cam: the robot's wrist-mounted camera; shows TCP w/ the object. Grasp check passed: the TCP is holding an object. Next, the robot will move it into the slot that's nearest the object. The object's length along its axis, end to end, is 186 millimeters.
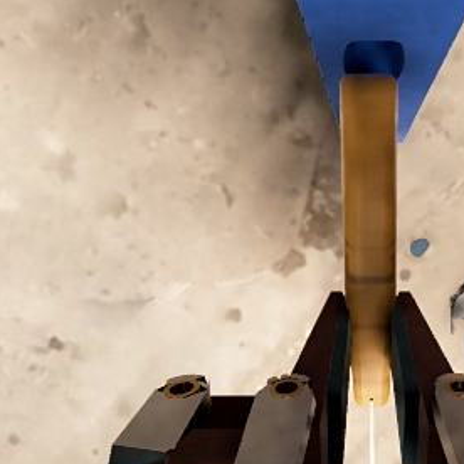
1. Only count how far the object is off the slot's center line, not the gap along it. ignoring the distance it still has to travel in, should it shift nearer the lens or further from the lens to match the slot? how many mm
further from the lens, 3.5 mm

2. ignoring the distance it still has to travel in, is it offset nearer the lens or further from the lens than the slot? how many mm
nearer the lens, 3.5 mm

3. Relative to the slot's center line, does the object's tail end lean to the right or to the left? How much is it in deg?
Left, 0.2°

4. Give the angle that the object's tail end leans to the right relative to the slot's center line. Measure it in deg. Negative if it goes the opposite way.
-0.2

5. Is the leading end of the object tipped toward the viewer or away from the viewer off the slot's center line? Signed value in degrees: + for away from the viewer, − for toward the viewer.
-6.4

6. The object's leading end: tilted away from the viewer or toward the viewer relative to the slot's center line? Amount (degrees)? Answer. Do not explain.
Toward, 6.4°

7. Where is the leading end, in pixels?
(368, 77)

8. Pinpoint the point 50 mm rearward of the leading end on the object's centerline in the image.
(370, 244)

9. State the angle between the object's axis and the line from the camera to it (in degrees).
79.4°

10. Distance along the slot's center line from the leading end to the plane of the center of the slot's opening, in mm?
4.2 mm

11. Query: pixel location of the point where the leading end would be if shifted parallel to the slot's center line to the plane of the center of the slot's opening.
(368, 62)

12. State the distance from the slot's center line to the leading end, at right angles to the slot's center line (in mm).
3.9 mm
